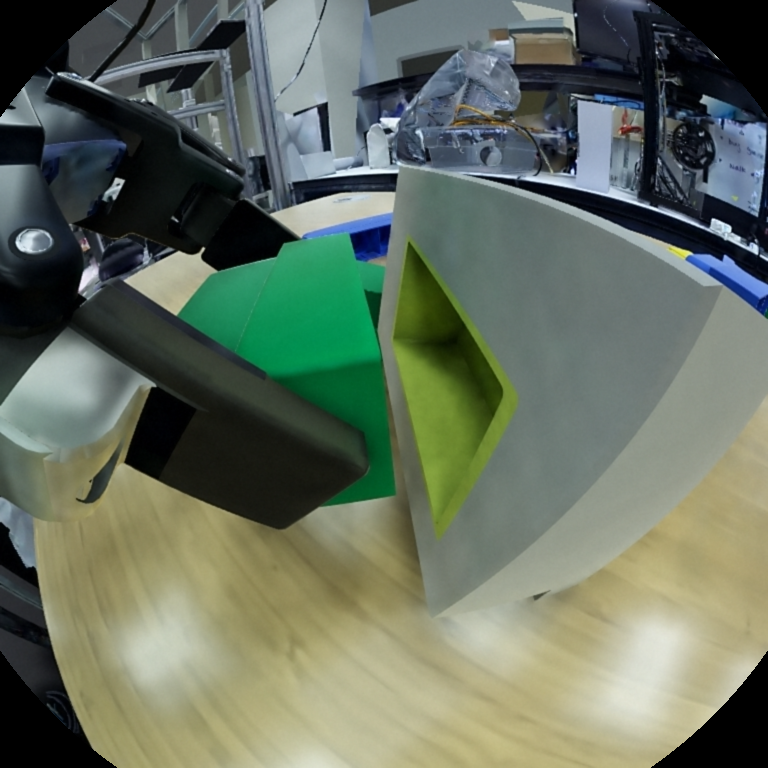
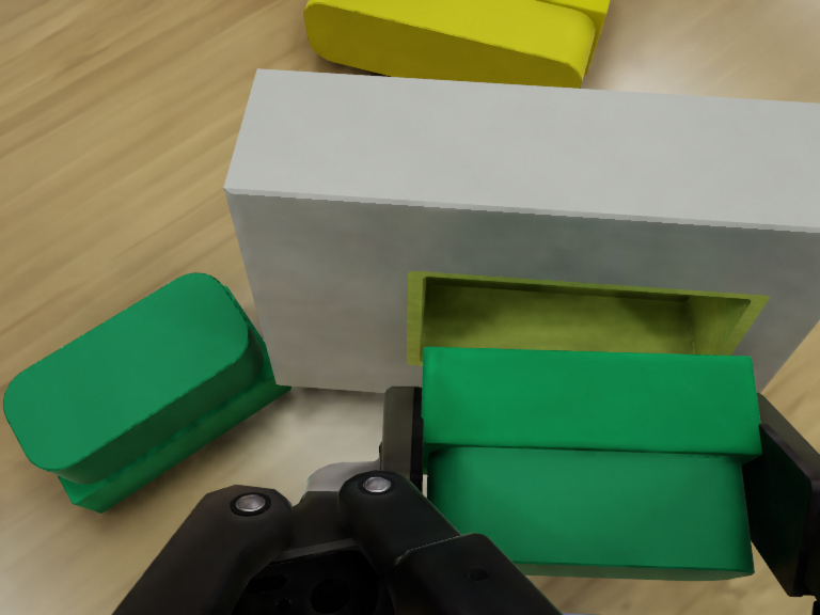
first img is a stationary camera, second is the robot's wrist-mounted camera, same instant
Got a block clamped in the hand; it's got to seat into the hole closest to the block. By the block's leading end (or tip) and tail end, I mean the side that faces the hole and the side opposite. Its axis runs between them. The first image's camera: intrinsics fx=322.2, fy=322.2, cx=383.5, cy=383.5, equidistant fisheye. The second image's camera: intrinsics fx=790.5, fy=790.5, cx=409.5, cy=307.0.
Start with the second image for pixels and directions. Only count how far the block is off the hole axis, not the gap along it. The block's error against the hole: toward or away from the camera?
Toward
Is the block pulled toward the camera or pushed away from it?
pulled
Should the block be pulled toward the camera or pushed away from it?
pushed
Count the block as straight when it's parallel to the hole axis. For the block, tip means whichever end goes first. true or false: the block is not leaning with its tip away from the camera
true
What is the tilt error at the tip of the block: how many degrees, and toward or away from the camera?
12° toward the camera
